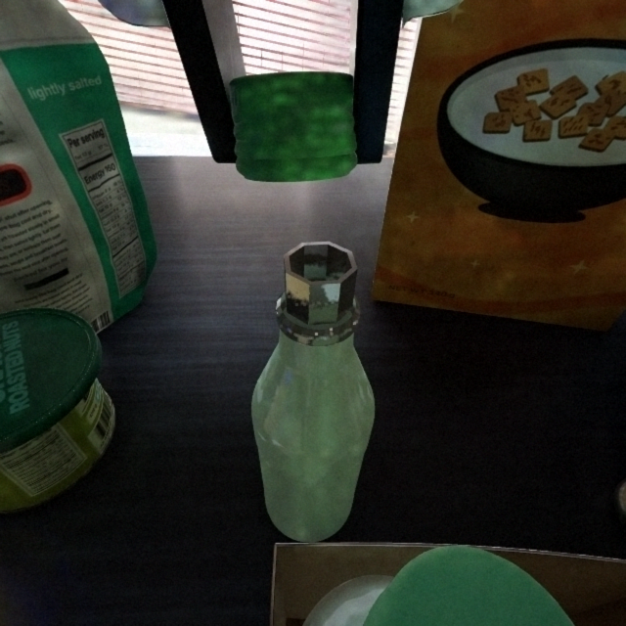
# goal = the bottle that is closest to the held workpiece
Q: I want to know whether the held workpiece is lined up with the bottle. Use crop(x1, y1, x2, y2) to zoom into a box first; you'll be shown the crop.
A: crop(130, 20, 470, 360)
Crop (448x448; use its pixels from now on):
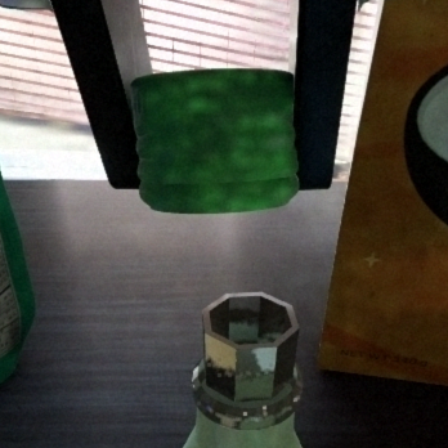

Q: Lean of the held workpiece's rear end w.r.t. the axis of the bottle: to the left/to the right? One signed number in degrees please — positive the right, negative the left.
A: -4

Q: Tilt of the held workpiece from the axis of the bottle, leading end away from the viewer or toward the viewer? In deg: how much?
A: 17° toward

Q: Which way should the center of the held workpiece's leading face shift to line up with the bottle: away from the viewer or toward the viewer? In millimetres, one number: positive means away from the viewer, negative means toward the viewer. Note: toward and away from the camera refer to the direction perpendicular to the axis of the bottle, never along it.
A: 4

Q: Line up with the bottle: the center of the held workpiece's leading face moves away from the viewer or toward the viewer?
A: Away
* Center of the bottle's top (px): (250, 318)
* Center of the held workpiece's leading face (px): (220, 204)
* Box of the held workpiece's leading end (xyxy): [142, 194, 297, 215]
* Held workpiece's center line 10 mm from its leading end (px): (216, 137)
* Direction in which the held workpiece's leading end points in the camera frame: [0.04, 0.89, 0.45]
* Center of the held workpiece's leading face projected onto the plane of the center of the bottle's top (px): (220, 328)
